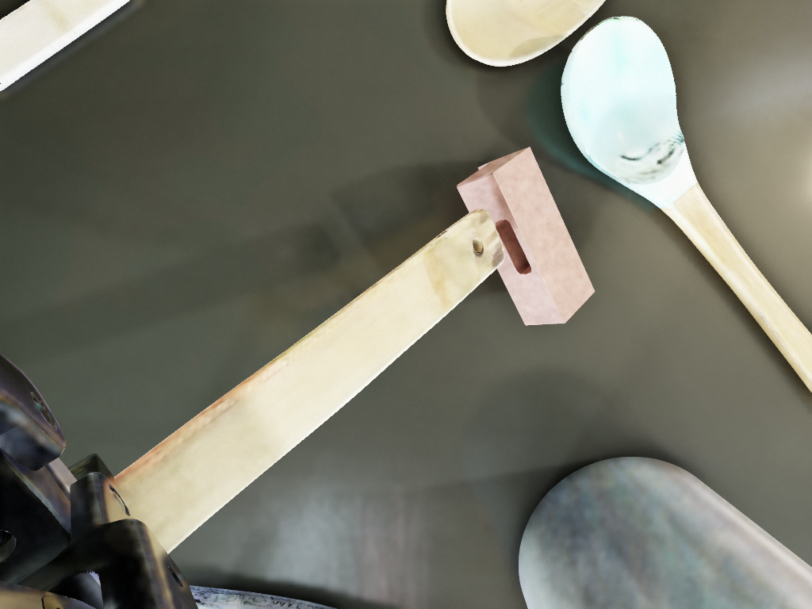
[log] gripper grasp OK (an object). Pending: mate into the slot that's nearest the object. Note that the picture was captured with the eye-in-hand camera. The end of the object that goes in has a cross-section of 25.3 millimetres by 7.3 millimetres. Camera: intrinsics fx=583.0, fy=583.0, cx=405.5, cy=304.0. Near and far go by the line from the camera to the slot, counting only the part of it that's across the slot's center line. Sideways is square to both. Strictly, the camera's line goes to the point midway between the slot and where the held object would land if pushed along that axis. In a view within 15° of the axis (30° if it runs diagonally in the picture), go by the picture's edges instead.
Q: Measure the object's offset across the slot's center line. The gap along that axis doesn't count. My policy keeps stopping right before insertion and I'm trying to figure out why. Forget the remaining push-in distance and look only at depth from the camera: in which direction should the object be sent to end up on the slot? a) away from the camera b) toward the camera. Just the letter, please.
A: a
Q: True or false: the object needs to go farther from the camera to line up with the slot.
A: True
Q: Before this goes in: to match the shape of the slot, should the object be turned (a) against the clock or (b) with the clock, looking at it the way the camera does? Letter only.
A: a
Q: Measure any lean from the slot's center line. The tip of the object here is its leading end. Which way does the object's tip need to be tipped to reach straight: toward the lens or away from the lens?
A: Toward the lens, by 10.2°.
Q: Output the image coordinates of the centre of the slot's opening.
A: (513, 247)
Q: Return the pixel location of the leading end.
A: (493, 233)
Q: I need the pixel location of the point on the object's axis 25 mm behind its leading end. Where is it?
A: (461, 258)
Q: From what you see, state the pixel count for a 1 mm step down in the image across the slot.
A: 2.3
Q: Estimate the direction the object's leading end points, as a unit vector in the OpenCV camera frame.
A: [0.58, -0.47, 0.67]
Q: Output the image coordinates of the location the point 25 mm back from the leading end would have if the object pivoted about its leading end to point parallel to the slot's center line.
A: (455, 263)
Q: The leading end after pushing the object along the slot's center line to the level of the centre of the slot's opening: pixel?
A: (505, 222)
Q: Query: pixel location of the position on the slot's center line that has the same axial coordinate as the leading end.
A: (501, 258)
